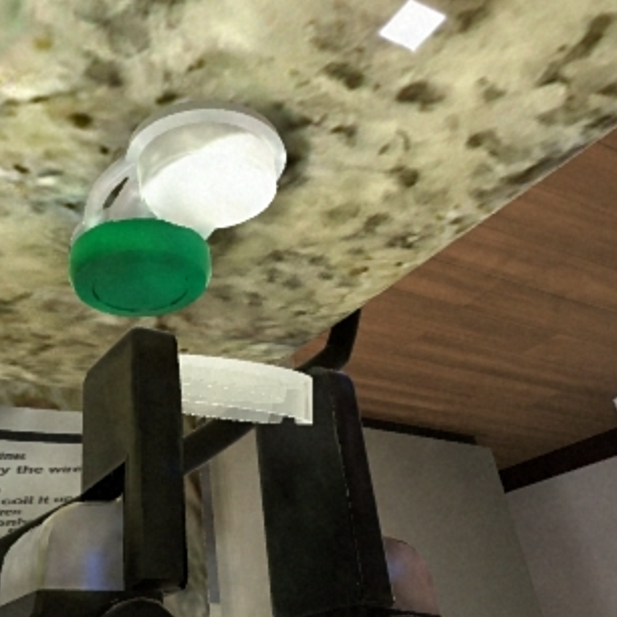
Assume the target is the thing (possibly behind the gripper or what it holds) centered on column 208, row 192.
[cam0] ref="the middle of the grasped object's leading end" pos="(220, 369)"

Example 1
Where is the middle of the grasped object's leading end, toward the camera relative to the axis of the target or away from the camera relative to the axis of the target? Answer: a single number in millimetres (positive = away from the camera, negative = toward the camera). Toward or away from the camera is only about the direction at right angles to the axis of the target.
5.5
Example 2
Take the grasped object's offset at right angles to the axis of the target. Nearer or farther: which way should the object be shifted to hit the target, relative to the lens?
Nearer
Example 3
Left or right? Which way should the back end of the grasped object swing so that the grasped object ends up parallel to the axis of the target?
Right
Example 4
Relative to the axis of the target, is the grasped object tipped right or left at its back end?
Left
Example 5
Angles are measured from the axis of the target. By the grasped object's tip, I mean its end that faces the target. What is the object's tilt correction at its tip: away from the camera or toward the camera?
The tip needs 17° away from the camera.
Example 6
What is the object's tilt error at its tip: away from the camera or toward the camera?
The tip is off by 17° toward the camera.
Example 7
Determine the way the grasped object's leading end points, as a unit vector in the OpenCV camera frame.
[0.13, -0.95, 0.29]
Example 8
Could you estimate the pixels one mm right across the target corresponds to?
5.2
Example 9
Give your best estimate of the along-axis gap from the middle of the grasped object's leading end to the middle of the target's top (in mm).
34.5
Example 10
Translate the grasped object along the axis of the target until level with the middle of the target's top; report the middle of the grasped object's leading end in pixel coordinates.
(205, 210)
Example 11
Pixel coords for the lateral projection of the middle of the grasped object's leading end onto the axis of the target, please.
(224, 355)
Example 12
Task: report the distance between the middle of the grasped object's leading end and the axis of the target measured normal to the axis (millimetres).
5.6
